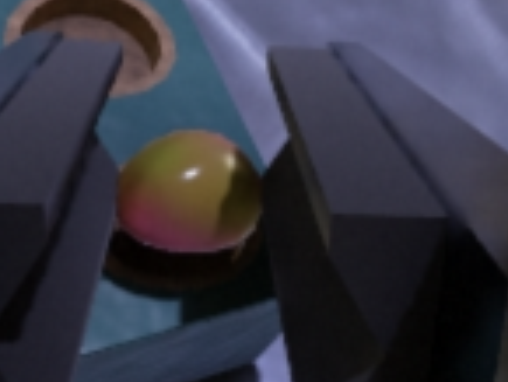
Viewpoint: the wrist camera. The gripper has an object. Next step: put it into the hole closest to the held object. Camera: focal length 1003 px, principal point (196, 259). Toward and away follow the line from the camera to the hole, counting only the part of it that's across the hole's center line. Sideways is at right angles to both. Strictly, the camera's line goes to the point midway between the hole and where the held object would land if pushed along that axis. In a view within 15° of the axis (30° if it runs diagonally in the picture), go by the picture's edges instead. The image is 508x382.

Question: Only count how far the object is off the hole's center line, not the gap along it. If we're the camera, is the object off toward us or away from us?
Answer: toward us

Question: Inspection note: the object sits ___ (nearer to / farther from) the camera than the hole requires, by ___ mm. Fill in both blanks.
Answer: Nearer to, 3 mm
